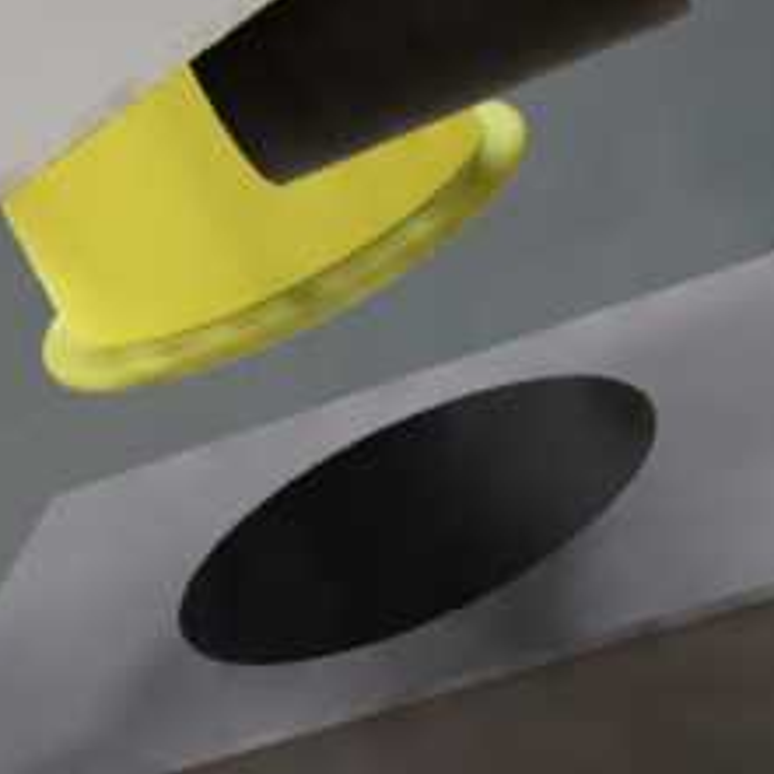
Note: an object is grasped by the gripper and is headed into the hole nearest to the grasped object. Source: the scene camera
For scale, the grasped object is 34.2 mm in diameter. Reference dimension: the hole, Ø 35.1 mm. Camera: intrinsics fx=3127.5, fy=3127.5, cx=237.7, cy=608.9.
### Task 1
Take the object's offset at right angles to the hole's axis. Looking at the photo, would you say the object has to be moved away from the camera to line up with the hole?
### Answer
Yes
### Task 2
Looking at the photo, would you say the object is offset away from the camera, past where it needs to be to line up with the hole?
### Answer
No
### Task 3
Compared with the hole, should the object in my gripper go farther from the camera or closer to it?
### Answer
It should go farther from the camera.
